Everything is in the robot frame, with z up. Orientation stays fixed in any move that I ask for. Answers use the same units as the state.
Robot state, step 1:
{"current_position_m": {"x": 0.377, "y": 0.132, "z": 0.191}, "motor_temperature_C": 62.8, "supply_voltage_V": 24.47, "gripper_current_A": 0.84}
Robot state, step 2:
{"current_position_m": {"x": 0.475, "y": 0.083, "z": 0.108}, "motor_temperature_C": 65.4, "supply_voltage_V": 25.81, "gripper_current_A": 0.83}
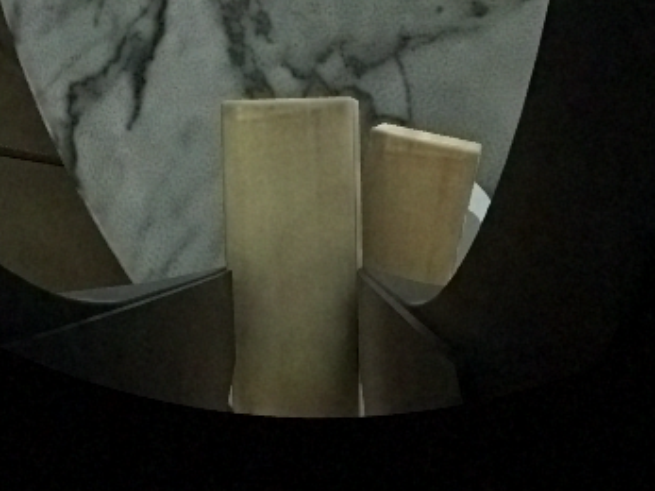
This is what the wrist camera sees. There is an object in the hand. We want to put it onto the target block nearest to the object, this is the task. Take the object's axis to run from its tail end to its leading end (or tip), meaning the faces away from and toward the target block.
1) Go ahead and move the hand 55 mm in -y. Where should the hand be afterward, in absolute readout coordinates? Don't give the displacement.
{"x": 0.475, "y": 0.028, "z": 0.108}
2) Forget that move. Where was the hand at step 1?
{"x": 0.377, "y": 0.132, "z": 0.191}
